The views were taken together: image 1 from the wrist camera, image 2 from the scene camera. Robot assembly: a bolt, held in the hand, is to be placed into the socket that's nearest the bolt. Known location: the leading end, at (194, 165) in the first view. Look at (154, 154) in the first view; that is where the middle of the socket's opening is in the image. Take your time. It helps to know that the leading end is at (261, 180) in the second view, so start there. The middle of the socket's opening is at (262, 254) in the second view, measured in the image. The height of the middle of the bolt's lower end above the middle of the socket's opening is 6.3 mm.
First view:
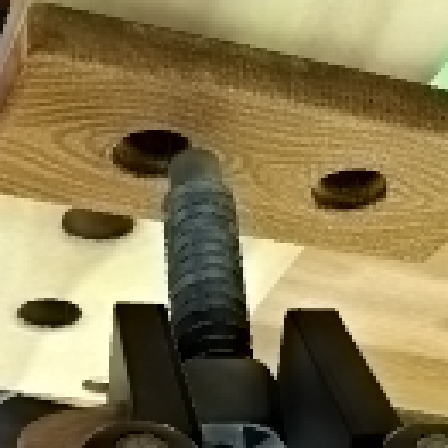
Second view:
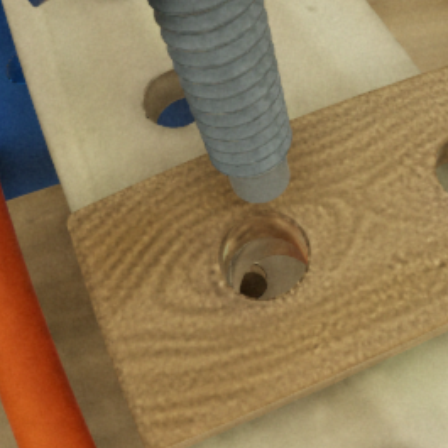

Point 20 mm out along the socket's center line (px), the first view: (156, 262)
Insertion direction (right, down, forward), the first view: [0.04, -0.80, 0.60]
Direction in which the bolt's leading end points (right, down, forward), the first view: [0.03, -0.69, 0.73]
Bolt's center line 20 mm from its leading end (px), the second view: (231, 82)
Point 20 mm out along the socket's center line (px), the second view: (248, 194)
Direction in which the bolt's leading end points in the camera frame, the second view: [0.09, 0.40, 0.91]
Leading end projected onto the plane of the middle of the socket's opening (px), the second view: (264, 199)
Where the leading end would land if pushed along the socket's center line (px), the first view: (193, 132)
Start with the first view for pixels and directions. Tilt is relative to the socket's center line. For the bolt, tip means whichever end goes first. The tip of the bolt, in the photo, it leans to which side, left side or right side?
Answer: left
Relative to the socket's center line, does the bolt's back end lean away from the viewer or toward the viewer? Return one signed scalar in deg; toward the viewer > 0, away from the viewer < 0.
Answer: +10
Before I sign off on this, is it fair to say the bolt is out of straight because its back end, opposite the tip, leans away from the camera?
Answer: No
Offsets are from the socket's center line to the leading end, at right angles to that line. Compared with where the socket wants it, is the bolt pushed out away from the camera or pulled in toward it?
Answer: Pulled in
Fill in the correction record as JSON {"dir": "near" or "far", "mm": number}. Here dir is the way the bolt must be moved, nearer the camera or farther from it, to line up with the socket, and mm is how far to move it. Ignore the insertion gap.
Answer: {"dir": "far", "mm": 6.0}
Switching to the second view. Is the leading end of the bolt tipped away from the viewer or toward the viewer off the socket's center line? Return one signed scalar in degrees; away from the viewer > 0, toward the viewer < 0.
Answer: -9
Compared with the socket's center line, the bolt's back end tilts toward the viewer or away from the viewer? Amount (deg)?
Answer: 9° away
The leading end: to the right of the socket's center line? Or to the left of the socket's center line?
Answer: Right
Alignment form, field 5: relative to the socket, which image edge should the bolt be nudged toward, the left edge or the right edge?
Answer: Left edge
